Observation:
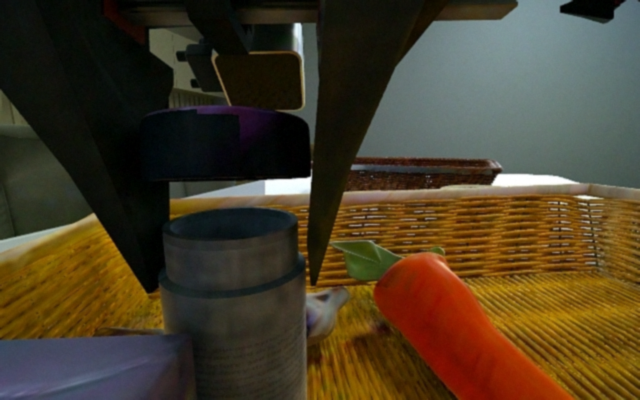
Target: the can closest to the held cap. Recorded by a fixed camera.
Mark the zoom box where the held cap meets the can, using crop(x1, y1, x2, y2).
crop(90, 20, 370, 300)
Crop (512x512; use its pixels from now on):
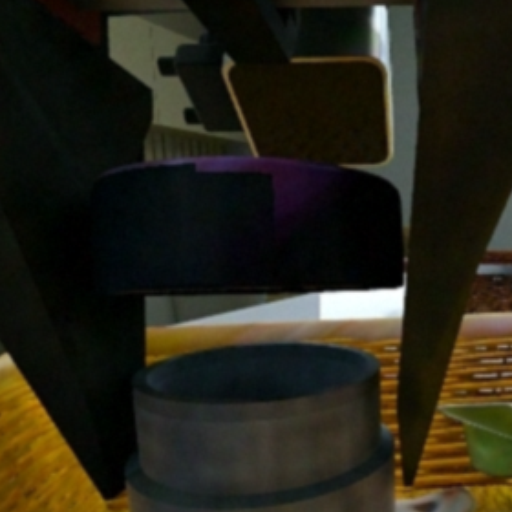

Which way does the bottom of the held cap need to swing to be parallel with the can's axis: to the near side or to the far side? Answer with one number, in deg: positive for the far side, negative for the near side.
8

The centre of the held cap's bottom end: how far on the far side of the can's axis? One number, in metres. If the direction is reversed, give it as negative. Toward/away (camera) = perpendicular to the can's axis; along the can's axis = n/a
0.003

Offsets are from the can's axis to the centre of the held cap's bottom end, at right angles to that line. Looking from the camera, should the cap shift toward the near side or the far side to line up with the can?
Near side

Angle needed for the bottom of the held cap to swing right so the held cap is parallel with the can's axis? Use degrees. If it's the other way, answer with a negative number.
1

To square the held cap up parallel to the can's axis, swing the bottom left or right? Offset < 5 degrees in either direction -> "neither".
neither

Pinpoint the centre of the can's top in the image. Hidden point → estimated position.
(262, 366)

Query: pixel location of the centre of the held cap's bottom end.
(260, 291)

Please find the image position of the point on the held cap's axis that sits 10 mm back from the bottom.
(258, 233)

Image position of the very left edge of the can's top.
(132, 375)

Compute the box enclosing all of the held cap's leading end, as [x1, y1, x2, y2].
[95, 286, 404, 296]

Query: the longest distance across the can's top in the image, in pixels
249

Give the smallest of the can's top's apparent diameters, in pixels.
60

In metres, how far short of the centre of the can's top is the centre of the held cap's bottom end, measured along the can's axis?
0.012 m

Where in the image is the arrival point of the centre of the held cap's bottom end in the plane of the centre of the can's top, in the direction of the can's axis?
(264, 361)
